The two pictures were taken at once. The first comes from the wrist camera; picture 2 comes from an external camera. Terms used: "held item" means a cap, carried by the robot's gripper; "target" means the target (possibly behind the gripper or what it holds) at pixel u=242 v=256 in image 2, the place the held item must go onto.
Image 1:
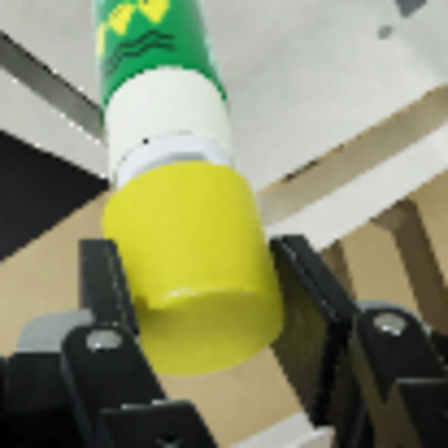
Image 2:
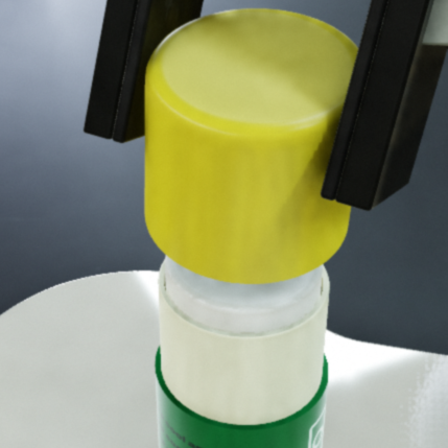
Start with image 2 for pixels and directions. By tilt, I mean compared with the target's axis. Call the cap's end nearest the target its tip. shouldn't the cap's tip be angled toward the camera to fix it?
yes
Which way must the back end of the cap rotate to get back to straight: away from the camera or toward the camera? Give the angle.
Away from the camera, 4°
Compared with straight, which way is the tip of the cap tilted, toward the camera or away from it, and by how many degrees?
Away from the camera, 4°
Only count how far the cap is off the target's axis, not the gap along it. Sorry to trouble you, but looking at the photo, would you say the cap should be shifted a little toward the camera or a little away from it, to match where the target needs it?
toward
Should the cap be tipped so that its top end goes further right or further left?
left
